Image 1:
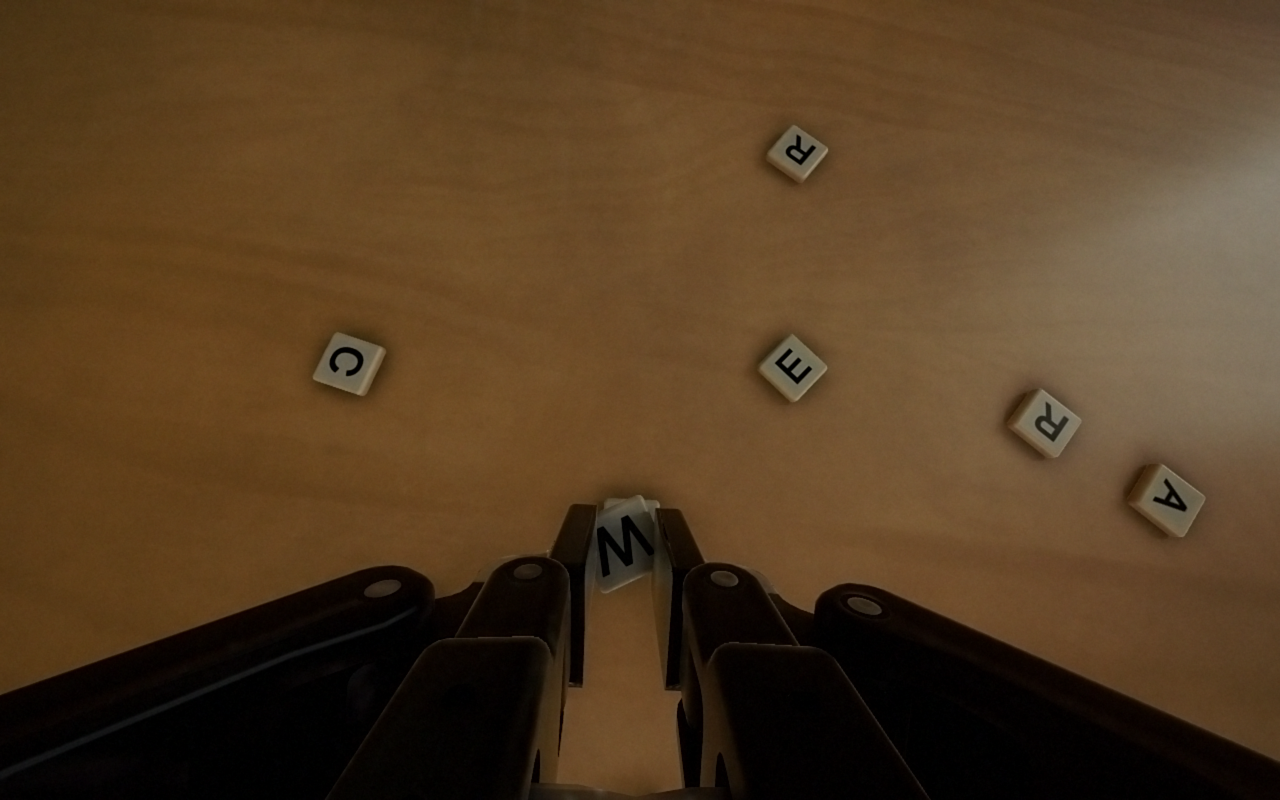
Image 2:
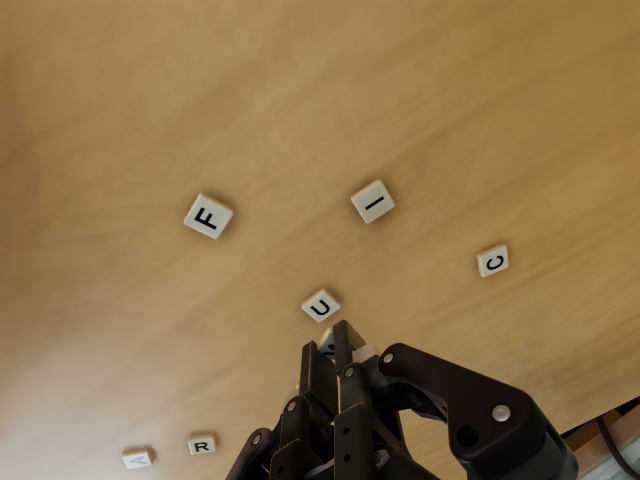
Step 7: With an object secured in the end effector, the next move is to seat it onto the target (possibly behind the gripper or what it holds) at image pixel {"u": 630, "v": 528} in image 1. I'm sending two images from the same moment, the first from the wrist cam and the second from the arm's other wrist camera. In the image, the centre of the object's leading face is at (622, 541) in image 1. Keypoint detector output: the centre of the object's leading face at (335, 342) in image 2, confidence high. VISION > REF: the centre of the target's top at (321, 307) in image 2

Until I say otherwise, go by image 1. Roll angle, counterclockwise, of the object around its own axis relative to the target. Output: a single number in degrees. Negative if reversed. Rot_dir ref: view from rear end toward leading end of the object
26.1
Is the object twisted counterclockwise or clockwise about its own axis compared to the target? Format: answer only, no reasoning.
Counterclockwise
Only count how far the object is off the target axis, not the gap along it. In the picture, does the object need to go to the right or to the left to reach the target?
It needs to go to the right.
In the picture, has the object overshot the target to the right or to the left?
It has overshot to the left.
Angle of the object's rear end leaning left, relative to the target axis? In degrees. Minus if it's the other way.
-1.3
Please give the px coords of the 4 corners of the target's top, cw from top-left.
(604, 497), (660, 500), (658, 559), (600, 557)
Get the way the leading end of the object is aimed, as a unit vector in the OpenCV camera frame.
[-0.05, 0.21, 0.98]
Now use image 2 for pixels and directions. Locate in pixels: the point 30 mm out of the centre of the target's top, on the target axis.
(331, 343)
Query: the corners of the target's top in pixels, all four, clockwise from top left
(300, 308), (324, 290), (342, 307), (318, 324)
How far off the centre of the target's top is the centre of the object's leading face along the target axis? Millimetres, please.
31 mm
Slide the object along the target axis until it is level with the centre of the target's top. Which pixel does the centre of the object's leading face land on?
(324, 305)
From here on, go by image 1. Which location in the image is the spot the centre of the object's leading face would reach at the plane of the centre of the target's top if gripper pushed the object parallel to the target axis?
(623, 529)
